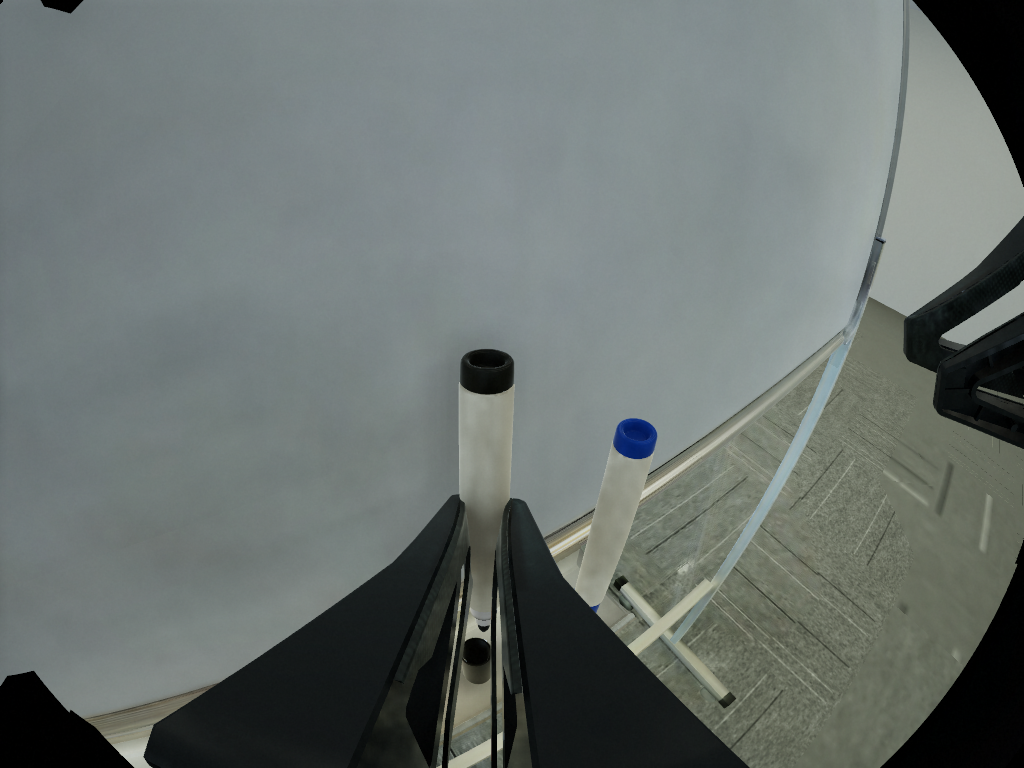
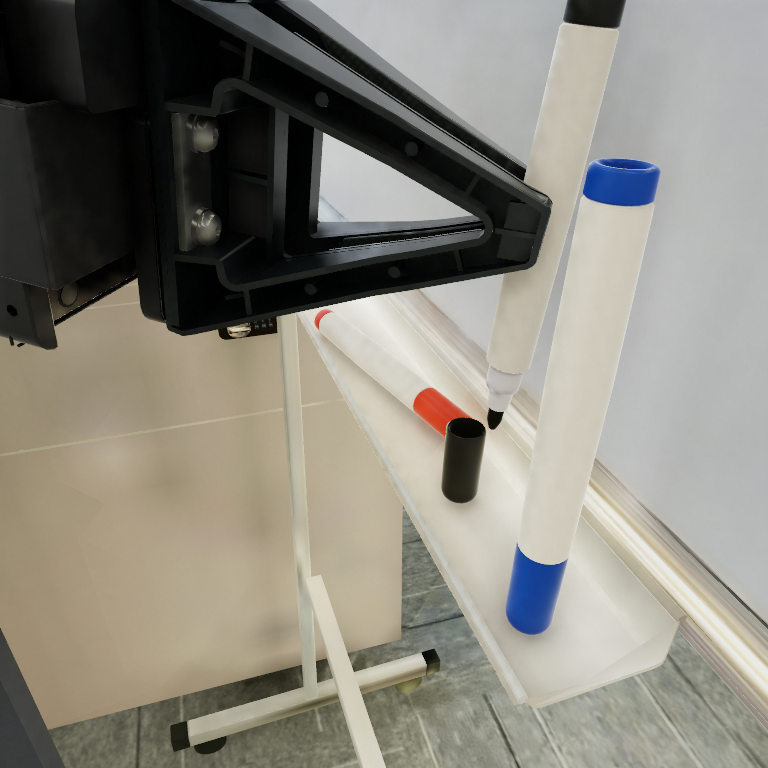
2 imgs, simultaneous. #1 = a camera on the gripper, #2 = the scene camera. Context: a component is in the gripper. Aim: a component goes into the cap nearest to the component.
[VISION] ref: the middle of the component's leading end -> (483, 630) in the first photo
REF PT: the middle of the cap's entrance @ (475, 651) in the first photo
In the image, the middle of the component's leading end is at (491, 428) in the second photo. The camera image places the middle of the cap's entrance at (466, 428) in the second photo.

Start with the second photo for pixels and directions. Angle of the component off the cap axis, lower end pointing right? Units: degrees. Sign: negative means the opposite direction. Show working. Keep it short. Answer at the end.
Lower end at (491, 428)
50 mm back along its center line: (536, 243)
If it were straight, that would be at (513, 240)
The difference has a component of 23.8 px right
At about 4.7 px/mm, that's 23.8 / 4.7 = 5.1 mm
Its rear end leans asin(5.1 / 50) = 6° that way, so its lower end points left
Final answer: -6
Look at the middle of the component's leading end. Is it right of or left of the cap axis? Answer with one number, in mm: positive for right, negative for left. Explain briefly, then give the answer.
Lower end at (491, 428), cap at (466, 428)
Gap along the axis ≈ 2.6 mm
Pushed straight in, it lands at (490, 437)
Its miss has a component of 25.3 px right
Scale that way ≈ 3.83 px/mm
Offset = 25.3 / 3.83 = 6.6 mm
Final answer: 6.6
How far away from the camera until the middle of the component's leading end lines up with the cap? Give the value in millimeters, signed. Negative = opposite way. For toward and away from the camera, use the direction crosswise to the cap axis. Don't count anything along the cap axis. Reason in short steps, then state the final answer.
The second photo: lower end at (491, 428), cap at (466, 428)
The first photo: lower end at (483, 630), cap at (475, 651)
Let g be the gap along the axis, d the offset away from the second photo's camera, and s the offset to the right in the second photo
s ≈ 6.6 mm
In the second photo it looks 0.4 mm out along the axis: 0.83 g + 0.56 d - 0.01 s = 0.4
In the first photo it looks 3.1 mm across the axis (right is positive): -1.0 d + 0.03 s = 3.1
Solving: g = 2.5 mm, d = -2.9 mm
Final answer: 2.9
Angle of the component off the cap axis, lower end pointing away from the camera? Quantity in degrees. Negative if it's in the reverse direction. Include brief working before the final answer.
If it were straight, the component would be seen about 56° from end-on
It's seen about 55° from end-on
Its rear end leans 56 - 55 = 1° toward the camera, so its lower end points away from the camera
Final answer: 1
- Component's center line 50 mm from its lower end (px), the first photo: (484, 531)
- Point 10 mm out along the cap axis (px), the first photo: (474, 640)
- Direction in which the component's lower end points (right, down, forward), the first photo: [-0.05, 0.88, 0.48]
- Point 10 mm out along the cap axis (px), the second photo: (469, 396)
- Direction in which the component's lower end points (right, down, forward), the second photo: [-0.10, 0.84, 0.54]
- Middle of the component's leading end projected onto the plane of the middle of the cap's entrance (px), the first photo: (483, 633)
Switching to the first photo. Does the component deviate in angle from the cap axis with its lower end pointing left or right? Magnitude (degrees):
Left, 1 degree
